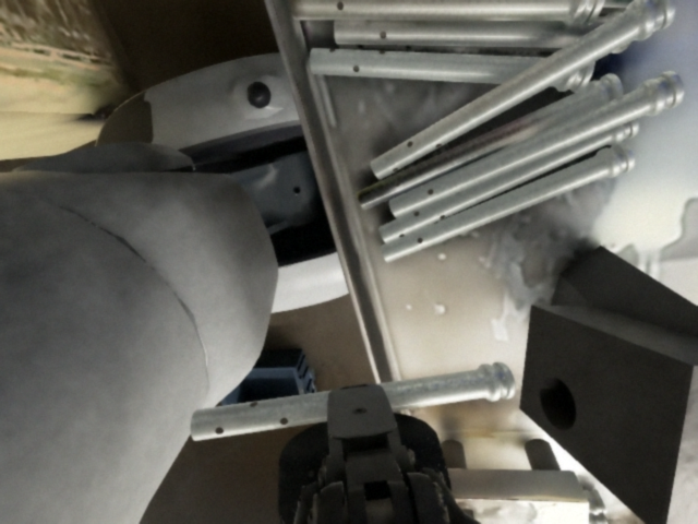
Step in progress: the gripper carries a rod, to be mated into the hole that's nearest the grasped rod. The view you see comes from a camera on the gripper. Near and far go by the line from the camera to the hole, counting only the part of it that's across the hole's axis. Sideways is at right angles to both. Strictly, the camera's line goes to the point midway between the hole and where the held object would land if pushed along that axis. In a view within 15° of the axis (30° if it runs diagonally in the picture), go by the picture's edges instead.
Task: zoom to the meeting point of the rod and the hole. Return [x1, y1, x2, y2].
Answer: [400, 230, 660, 490]
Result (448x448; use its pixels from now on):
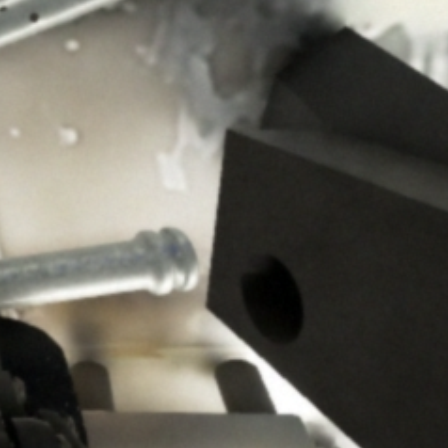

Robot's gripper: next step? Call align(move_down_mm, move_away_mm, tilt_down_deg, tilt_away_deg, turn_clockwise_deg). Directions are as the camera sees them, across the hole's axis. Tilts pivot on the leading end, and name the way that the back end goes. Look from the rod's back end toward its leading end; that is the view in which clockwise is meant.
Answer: align(8.9, -2.3, -8, -5, 0)

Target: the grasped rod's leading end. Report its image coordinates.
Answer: (183, 257)

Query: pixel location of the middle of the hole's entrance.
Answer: (270, 297)

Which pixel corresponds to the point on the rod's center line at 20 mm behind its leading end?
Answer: (103, 269)

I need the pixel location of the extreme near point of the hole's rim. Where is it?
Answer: (301, 299)

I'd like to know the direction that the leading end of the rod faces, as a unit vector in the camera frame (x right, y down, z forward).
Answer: [0.99, -0.12, 0.07]

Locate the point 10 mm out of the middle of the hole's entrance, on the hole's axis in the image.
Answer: (230, 297)

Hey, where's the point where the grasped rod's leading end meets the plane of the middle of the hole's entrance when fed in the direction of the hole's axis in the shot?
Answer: (255, 257)

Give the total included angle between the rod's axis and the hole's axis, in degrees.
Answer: 9
